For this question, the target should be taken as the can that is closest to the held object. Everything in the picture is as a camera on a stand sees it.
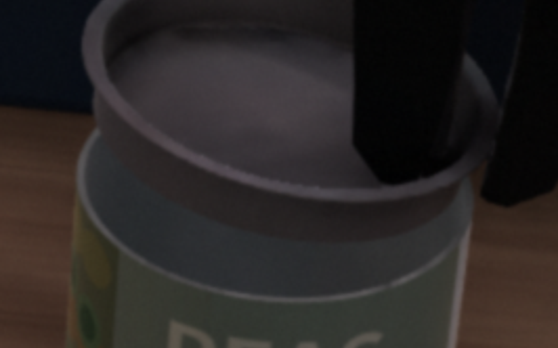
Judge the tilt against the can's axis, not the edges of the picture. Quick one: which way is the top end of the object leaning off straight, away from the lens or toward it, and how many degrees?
Away from the lens, 2°

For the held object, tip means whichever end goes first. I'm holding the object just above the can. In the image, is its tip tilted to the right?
No

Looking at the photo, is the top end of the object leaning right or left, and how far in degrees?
Right, 7°
